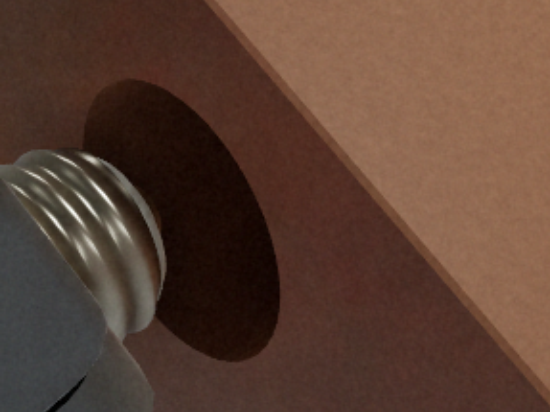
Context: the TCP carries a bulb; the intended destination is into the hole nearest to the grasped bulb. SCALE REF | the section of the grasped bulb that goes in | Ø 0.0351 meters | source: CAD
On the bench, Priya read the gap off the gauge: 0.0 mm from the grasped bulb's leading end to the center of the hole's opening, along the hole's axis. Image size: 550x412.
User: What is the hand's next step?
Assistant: Swing the bulb's back end 2 degrees toward the top of the picture, pivoting on its leading end. Shift the bulb 3.1 mm toward the bottom of the picture and 4.6 mm nearer to the camera. Then guide it straight in.
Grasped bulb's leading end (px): [147, 208]
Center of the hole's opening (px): [176, 223]
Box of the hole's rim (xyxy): [83, 78, 279, 361]
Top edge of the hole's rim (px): [106, 85]
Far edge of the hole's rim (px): [112, 254]
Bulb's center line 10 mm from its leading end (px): [74, 248]
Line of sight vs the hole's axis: 62 degrees
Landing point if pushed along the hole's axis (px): [147, 208]
